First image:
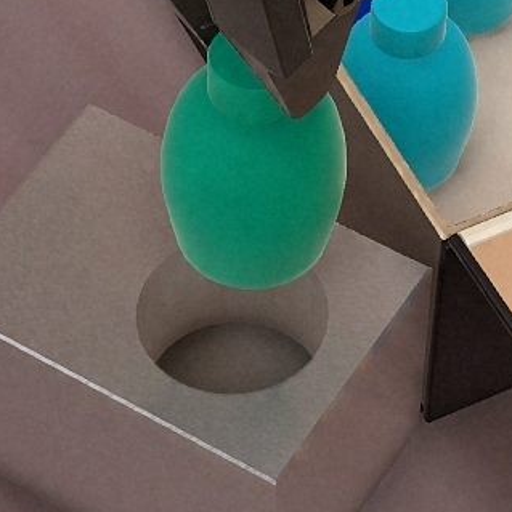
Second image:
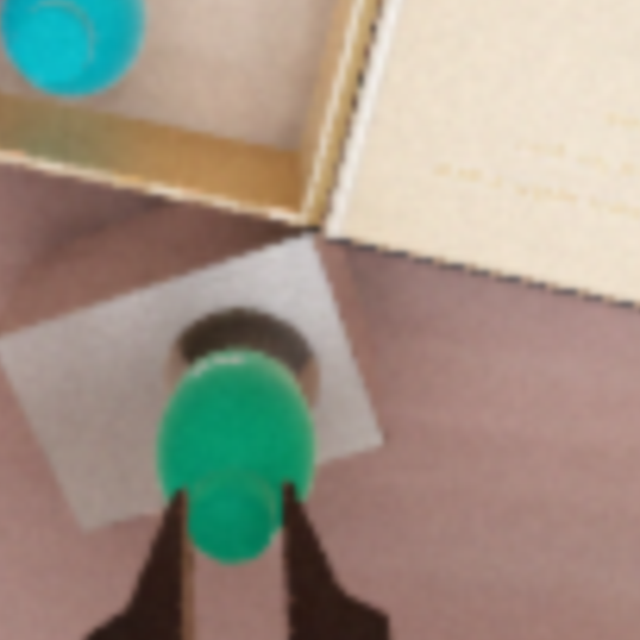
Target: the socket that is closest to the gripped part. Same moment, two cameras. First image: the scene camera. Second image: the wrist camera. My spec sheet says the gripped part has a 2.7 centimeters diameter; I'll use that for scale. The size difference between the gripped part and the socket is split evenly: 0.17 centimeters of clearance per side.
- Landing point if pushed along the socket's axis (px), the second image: (243, 361)
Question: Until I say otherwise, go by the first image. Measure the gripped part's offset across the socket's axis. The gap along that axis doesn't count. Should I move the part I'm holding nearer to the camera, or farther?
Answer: I should move it nearer.
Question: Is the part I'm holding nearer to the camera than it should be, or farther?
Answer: It's farther than it should be.
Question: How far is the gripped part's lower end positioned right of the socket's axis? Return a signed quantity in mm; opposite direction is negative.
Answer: 4
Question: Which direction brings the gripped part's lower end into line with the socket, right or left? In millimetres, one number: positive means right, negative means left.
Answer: -4
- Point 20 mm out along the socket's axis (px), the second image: (236, 429)
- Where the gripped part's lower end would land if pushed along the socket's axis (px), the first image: (254, 301)
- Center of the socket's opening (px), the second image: (241, 380)
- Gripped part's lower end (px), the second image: (238, 406)
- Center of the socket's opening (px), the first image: (232, 313)
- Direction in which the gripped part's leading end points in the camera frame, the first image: [0.03, 0.53, 0.85]
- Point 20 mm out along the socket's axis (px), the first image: (228, 238)
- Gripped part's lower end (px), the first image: (252, 231)
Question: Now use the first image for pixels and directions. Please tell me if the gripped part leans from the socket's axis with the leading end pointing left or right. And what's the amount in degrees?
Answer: Left, 1.4°
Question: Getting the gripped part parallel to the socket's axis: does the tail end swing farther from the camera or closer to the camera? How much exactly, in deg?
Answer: Farther, 0.4°
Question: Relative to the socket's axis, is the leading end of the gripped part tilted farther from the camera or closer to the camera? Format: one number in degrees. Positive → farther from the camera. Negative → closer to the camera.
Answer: 0.4
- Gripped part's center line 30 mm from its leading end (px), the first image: (254, 104)
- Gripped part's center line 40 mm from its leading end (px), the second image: (231, 525)
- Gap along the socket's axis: 19 mm
